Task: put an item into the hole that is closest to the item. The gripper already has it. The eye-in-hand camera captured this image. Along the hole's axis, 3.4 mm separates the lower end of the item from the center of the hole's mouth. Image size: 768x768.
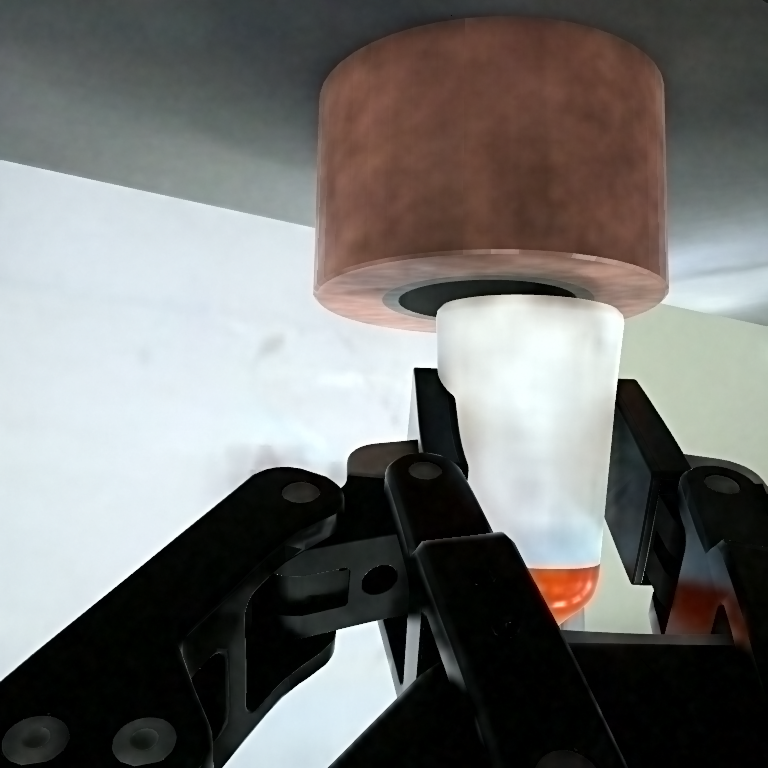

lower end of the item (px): [528, 308]
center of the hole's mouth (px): [486, 302]
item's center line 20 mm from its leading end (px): [524, 414]
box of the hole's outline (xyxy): [398, 279, 577, 320]
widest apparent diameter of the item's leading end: 185 px
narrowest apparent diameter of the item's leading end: 29 px
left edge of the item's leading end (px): [437, 305]
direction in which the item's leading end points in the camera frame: [0.05, -1.00, 0.06]
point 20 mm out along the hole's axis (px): [486, 401]
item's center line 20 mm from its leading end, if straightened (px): [529, 414]
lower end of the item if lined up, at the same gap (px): [486, 318]
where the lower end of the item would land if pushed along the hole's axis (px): [528, 290]

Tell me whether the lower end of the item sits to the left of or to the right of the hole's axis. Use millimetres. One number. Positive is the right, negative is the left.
8.1

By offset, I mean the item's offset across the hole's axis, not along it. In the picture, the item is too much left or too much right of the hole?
Too much right

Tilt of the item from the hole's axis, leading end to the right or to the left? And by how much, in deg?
right, 2.3°

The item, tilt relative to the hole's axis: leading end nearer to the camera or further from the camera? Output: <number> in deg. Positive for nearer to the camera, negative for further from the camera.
3.9

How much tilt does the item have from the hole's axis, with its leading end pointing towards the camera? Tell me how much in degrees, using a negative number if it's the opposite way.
3.9

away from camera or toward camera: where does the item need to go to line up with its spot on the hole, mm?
away from camera, 9.1 mm
